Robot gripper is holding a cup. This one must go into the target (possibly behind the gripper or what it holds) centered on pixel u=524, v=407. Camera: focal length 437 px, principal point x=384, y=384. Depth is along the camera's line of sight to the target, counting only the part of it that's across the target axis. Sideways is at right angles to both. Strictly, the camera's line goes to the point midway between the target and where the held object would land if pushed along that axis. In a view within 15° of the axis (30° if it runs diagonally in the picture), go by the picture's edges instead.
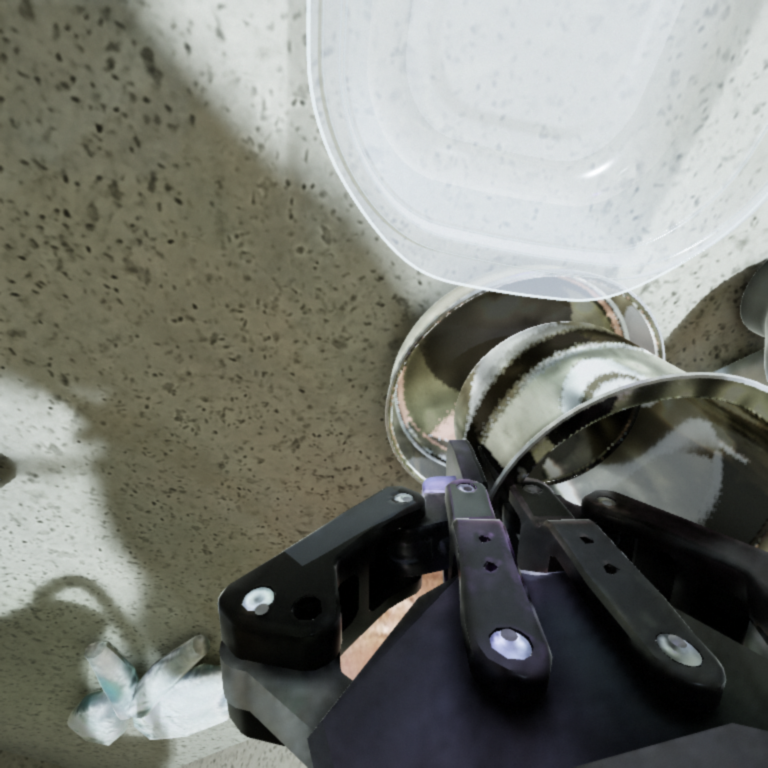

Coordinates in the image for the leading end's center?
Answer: x=546, y=409
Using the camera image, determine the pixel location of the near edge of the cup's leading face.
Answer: x=500, y=339
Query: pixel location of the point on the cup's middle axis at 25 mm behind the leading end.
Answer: x=569, y=438
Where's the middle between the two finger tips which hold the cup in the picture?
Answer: x=468, y=464
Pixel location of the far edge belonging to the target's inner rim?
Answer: x=573, y=480
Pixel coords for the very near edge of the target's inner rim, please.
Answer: x=457, y=308
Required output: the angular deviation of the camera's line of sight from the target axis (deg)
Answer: 42.6
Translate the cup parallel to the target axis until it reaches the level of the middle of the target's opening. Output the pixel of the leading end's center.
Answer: x=539, y=399
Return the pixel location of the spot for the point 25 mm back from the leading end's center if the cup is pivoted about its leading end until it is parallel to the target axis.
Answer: x=570, y=445
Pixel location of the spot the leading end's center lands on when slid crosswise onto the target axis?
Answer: x=530, y=417
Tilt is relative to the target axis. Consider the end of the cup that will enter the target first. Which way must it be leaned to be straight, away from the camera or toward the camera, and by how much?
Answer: Toward the camera, 7.9°
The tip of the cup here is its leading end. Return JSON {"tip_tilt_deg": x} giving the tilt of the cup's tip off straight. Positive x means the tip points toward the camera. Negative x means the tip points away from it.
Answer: {"tip_tilt_deg": -7.9}
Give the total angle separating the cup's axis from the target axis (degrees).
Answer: 8.3
